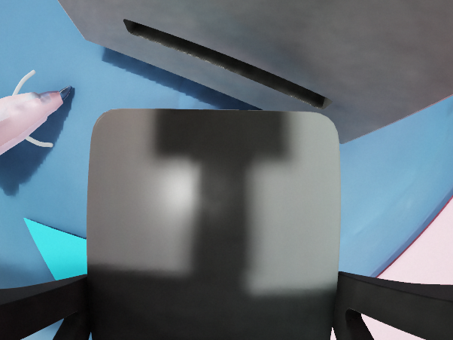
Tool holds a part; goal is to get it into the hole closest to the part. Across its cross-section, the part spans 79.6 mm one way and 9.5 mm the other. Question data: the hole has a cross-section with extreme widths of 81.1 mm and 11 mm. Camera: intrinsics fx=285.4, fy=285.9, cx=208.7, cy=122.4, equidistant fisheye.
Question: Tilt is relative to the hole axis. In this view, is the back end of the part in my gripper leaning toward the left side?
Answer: No
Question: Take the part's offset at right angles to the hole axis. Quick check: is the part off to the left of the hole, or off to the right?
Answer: It's off to the right.
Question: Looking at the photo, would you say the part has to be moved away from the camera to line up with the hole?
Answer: Yes
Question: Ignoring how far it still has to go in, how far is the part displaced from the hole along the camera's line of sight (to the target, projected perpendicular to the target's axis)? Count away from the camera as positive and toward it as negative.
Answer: -4.0 mm
